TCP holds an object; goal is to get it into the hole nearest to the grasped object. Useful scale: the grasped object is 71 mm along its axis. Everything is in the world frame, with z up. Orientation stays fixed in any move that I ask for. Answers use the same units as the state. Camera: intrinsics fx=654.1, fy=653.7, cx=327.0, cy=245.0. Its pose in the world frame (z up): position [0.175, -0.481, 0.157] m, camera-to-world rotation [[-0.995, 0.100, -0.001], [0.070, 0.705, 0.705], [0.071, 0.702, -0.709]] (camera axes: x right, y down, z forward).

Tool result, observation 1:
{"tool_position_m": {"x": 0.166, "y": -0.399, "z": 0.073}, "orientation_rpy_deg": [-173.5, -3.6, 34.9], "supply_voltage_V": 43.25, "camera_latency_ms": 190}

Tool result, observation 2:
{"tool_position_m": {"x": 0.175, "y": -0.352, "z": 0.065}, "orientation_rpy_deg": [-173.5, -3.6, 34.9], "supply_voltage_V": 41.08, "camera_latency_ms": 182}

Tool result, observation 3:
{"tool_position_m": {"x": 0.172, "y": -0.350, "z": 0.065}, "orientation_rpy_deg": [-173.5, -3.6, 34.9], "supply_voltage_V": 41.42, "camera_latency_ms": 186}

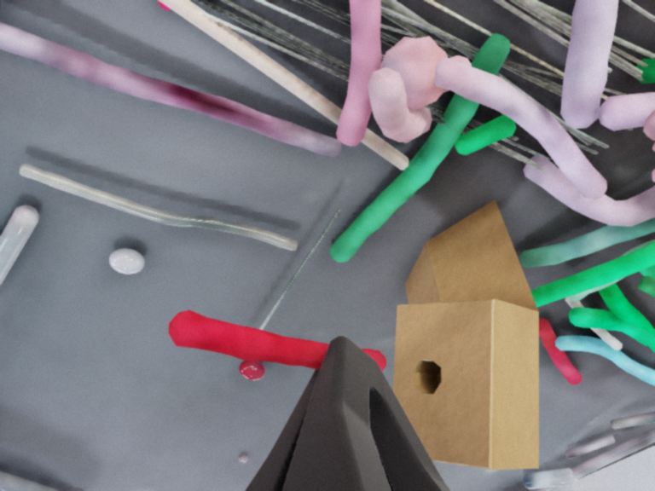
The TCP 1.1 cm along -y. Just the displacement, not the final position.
{"x": 0.000, "y": -0.011, "z": 0.000}

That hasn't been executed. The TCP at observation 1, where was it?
{"x": 0.166, "y": -0.399, "z": 0.073}
